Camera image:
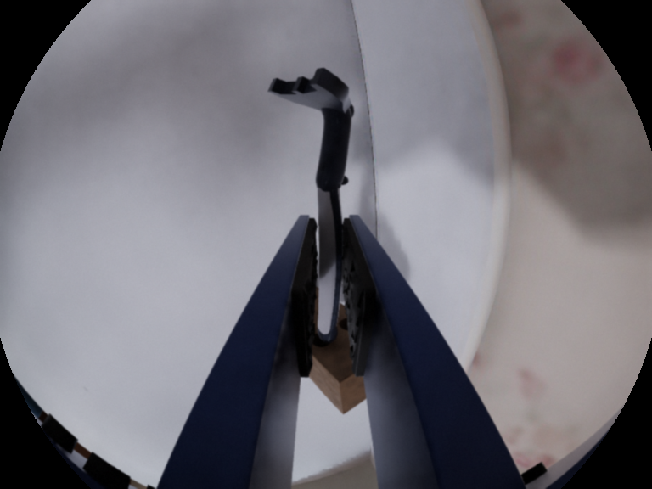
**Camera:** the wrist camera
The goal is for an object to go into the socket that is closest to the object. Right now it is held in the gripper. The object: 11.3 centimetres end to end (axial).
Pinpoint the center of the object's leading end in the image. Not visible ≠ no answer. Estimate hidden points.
(327, 337)
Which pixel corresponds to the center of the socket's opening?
(320, 339)
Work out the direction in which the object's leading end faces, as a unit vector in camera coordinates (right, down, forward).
[-0.01, 0.82, 0.57]
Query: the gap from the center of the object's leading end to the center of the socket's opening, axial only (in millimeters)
1.8
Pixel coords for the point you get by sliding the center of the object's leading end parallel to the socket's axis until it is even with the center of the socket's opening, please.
(327, 339)
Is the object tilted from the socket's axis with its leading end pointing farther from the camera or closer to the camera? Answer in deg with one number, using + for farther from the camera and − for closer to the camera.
+15
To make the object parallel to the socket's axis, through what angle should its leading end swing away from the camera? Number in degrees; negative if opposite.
-15
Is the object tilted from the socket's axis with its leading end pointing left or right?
left
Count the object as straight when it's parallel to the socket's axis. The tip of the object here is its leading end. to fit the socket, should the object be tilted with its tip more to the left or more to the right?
right
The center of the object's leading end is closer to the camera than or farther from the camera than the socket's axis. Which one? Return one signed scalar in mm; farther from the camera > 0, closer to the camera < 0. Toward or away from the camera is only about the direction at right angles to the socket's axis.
-0.8
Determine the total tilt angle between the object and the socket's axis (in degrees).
16
